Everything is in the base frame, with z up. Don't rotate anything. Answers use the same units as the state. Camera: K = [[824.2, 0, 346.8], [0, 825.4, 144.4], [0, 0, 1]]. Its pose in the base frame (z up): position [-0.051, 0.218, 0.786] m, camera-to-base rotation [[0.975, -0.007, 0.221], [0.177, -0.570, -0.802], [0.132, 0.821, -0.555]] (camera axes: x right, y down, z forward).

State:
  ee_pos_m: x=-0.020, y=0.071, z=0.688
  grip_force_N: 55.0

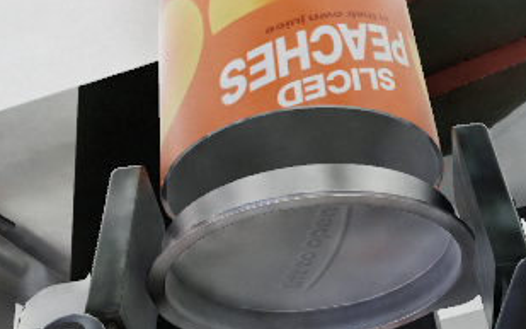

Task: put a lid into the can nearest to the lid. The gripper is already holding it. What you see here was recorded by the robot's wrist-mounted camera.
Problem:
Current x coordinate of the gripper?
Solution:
-0.020
